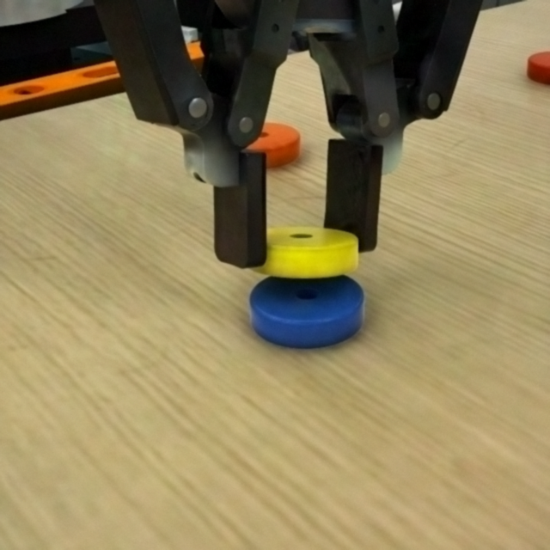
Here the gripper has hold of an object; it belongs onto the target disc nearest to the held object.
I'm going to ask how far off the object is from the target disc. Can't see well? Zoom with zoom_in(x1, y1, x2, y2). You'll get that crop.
zoom_in(170, 100, 410, 340)
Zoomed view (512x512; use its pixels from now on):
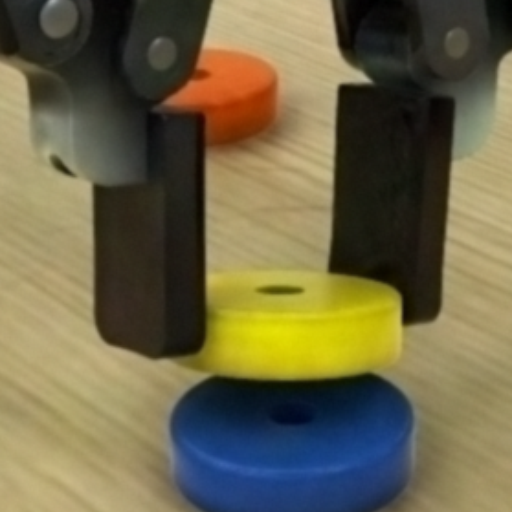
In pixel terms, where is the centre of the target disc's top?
[291, 411]
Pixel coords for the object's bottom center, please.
[279, 355]
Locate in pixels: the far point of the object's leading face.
[278, 332]
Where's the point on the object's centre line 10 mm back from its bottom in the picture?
[280, 291]
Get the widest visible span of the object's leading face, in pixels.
240
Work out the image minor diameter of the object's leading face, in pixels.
50
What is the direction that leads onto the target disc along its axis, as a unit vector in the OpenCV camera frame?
[0.04, 0.89, 0.46]
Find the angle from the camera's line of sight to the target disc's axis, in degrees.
61.6
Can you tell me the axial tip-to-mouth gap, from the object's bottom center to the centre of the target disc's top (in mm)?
7
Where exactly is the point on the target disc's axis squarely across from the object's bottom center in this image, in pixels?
[290, 372]
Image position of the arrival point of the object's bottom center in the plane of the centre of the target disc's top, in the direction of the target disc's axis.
[280, 394]
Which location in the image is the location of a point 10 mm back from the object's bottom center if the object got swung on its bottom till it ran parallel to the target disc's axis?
[278, 296]
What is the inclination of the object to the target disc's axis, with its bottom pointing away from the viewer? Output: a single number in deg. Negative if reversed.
-14.9
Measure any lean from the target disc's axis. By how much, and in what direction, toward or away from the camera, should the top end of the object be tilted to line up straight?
14.9° toward the camera
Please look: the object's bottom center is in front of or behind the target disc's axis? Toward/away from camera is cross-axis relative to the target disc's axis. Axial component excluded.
Behind
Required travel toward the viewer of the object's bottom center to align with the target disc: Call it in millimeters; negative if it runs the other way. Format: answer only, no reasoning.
6
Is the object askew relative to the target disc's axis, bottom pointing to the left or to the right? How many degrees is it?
2.4° left
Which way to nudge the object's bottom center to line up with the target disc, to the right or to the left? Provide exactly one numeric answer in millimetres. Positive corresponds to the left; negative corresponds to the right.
-1
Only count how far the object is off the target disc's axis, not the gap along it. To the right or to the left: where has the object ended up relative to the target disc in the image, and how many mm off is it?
To the left, 1 mm
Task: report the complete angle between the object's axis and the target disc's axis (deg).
15.1
